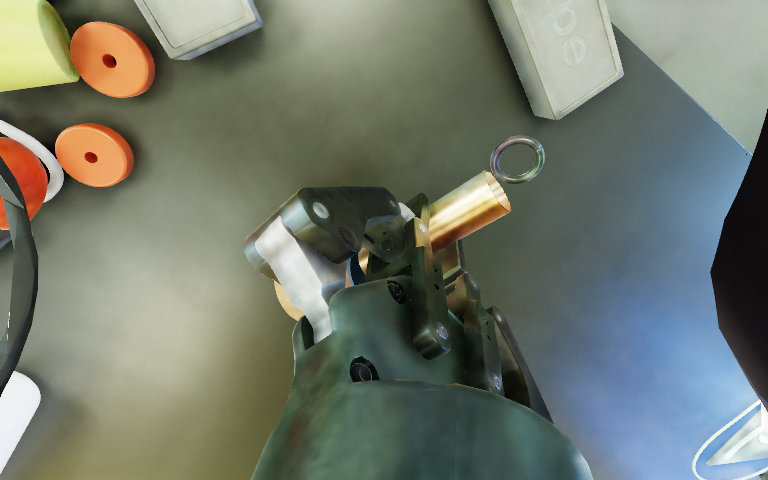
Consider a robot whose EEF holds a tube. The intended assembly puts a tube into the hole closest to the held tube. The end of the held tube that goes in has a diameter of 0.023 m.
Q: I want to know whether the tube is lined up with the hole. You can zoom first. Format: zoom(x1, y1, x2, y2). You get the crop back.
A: zoom(310, 180, 510, 380)
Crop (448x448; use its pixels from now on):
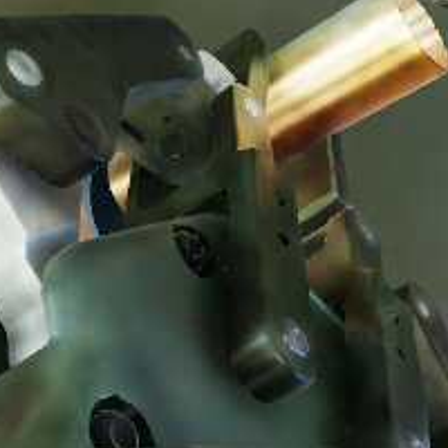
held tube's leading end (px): (139, 189)
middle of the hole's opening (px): (121, 202)
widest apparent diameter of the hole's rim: 108 px
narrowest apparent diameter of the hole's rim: 59 px
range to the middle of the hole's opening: 20.8 cm
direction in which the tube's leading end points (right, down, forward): [-0.73, 0.45, 0.52]
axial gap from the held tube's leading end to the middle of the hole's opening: 4 mm
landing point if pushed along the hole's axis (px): (126, 190)
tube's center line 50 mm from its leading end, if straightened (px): (320, 161)

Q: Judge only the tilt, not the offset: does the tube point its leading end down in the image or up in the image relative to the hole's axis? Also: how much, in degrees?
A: down, 18 deg

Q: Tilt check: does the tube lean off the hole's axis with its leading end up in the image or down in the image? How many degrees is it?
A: down, 18 deg

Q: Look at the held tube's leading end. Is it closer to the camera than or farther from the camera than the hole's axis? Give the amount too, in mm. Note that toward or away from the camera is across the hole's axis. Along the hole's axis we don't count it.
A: farther, 3 mm

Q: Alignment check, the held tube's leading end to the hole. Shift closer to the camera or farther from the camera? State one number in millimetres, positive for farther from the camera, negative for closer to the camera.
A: -3

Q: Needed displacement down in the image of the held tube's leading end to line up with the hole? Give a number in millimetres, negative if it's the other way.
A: +3

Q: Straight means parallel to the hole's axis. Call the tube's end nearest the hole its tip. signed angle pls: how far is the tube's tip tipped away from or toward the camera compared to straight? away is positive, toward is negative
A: +5°

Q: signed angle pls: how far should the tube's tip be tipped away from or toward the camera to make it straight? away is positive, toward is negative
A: -5°
